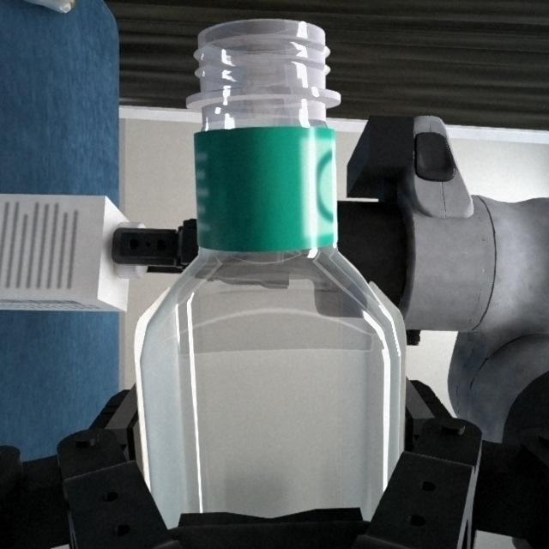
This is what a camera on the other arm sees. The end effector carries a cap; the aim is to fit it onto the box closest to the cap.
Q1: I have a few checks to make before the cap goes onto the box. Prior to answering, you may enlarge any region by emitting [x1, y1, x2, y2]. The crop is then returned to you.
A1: [10, 150, 230, 370]
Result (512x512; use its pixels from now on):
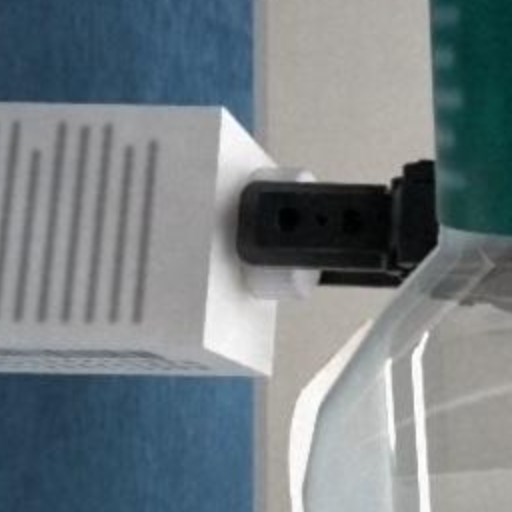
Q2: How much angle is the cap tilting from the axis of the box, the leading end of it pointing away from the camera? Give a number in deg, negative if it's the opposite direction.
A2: +1
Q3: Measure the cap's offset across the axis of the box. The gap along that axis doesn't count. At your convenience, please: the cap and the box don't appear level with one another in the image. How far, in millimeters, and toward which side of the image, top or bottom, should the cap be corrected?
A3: Toward the bottom, 5 mm
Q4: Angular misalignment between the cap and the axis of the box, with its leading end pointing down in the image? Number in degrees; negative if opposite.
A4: 0
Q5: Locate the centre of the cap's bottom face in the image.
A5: [258, 233]
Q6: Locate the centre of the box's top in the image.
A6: [249, 251]
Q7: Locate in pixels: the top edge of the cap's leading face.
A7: [259, 166]
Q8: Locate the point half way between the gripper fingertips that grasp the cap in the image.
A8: [289, 237]
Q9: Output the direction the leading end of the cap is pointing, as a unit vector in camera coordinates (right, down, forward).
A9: [-1.00, -0.02, 0.00]
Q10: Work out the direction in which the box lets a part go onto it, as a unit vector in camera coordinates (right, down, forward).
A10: [-1.00, -0.02, -0.01]
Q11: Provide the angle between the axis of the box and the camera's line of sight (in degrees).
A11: 73
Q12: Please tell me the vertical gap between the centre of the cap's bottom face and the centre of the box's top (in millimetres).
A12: 3
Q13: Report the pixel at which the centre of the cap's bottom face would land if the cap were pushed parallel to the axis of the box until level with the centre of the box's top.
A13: [249, 233]
